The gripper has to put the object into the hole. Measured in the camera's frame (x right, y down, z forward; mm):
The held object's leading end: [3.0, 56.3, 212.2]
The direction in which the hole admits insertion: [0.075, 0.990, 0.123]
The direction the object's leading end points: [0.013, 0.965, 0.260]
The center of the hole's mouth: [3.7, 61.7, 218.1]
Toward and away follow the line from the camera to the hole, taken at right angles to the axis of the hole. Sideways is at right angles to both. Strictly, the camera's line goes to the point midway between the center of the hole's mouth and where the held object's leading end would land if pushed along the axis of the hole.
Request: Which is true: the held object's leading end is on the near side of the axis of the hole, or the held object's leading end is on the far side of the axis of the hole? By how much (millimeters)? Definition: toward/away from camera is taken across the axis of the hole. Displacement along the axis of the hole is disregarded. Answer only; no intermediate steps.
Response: near side, 5 mm
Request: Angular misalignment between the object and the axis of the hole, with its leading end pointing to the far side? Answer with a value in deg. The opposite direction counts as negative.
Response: 8.0
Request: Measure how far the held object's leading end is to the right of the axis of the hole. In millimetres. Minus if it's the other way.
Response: 0
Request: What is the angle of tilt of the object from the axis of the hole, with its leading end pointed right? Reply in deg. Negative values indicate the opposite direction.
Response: -3.4
